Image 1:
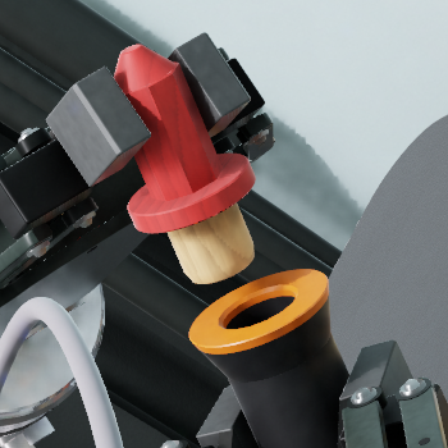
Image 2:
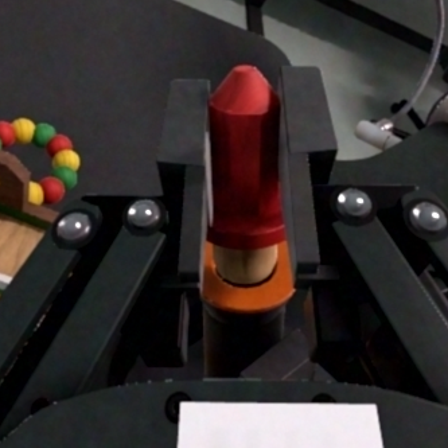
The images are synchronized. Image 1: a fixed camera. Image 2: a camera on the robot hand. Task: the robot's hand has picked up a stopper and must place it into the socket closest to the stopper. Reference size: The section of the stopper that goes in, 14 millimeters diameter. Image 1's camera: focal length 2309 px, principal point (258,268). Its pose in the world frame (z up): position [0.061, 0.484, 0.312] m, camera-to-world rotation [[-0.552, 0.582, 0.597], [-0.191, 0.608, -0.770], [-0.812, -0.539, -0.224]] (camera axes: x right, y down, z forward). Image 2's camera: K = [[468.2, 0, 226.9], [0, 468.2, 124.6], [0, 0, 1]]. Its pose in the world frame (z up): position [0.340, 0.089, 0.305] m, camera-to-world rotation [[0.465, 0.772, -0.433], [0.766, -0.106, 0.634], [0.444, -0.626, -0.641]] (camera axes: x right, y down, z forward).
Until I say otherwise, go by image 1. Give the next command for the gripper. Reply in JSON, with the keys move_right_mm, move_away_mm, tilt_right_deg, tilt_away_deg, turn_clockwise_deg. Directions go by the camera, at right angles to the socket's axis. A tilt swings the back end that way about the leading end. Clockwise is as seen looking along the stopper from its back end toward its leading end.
{"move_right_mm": 3.0, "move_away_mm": -7.1, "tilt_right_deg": -1, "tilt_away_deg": 1, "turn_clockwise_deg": 0}
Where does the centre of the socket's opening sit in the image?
(257,306)
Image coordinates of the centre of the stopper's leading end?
(223,268)
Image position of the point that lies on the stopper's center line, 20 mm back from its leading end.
(183,173)
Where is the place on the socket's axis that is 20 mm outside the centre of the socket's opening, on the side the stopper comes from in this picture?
(216,212)
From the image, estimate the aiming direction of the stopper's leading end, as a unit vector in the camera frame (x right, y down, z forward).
[0.36, 0.87, 0.35]
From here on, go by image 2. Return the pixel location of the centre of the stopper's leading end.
(244,264)
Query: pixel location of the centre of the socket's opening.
(244,263)
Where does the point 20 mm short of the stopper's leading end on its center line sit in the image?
(244,188)
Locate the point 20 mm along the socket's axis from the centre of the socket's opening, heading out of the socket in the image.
(245,195)
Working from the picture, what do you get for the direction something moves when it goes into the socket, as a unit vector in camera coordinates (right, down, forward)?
[0.00, 0.89, 0.45]
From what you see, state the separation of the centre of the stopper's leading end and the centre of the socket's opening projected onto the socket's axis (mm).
7.1
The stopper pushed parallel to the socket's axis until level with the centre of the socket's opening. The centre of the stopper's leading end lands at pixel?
(243,287)
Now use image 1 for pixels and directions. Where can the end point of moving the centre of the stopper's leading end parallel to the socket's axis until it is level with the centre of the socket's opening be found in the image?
(237,300)
